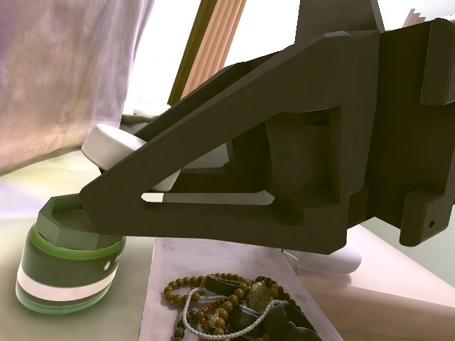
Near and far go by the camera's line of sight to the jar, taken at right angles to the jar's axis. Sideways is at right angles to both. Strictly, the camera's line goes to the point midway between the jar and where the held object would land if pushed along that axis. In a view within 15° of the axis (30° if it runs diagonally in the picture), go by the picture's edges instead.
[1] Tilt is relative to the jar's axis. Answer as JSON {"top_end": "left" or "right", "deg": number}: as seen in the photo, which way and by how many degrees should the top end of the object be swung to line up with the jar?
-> {"top_end": "left", "deg": 10}

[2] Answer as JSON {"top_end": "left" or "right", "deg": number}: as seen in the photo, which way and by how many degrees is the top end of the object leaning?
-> {"top_end": "right", "deg": 10}

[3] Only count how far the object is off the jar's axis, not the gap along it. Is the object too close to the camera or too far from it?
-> Too far

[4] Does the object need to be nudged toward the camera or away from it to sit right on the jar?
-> Toward it

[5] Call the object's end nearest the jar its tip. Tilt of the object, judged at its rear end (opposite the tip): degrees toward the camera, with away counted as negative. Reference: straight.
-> -2°

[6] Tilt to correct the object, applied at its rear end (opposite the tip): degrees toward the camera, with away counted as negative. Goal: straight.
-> 2°

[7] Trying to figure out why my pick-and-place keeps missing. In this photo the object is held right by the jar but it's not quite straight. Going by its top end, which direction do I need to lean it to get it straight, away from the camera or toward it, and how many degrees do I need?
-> Toward the camera, 2°

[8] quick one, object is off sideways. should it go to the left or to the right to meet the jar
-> to the left
